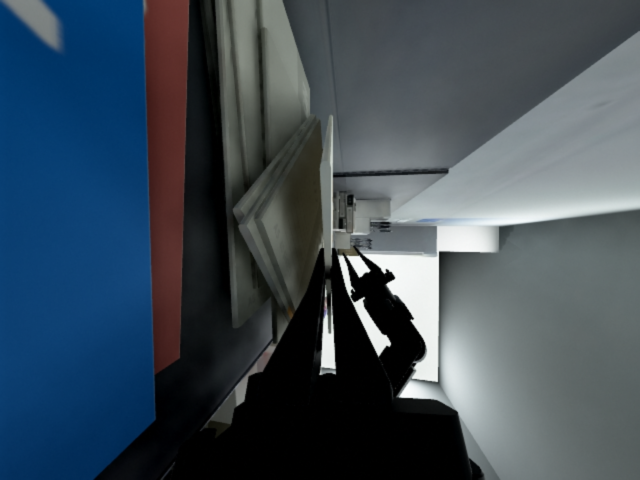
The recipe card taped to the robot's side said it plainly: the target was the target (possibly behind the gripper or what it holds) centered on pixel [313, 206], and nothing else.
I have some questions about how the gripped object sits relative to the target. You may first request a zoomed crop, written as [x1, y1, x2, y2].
[150, 40, 490, 380]
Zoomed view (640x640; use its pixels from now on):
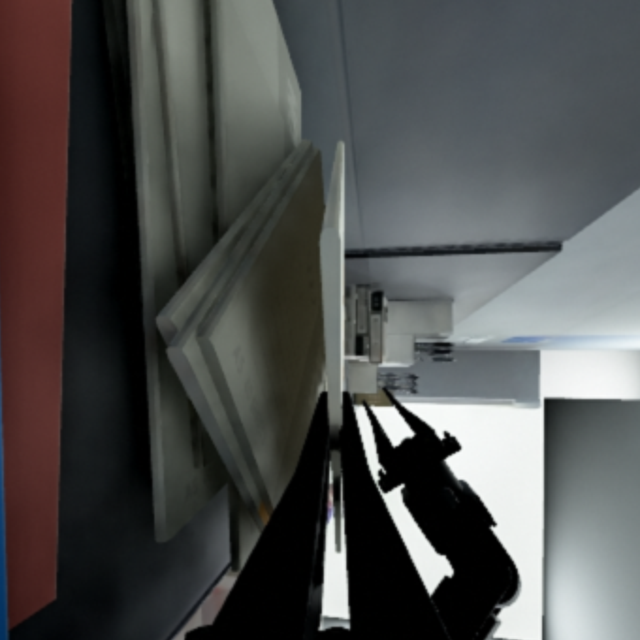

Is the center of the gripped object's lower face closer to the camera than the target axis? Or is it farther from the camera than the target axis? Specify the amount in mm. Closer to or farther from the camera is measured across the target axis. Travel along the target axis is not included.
Unclear from this view: probably between 13 mm closer and 9 mm farther. I'd look again from closer, or from another side.

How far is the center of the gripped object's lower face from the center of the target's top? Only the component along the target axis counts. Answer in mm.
15 mm

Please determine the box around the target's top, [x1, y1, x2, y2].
[209, 146, 333, 545]

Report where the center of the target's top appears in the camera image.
(307, 313)

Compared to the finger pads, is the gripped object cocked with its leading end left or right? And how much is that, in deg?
Hard to tell from this view: probably between 104° left and 52° left. I'd look again from closer, or from another side.

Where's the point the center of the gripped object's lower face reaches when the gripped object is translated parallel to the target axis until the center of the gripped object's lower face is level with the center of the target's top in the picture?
(309, 309)

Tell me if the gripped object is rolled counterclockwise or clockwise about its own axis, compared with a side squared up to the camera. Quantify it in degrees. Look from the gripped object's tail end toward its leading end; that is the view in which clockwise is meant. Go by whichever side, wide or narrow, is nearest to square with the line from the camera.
27° counterclockwise

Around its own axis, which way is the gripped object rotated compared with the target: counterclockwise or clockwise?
clockwise

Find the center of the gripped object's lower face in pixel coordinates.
(336, 308)

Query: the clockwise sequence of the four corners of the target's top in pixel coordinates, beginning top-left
(320, 146), (333, 306), (289, 545), (209, 338)

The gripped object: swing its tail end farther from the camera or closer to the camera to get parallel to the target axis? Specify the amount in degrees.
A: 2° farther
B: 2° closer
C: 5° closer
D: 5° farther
C

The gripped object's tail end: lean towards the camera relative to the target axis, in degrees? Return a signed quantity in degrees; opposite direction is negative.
-5

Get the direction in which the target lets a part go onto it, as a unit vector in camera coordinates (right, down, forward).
[-0.99, -0.02, 0.16]

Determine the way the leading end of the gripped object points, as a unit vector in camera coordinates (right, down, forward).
[-1.00, 0.01, 0.08]
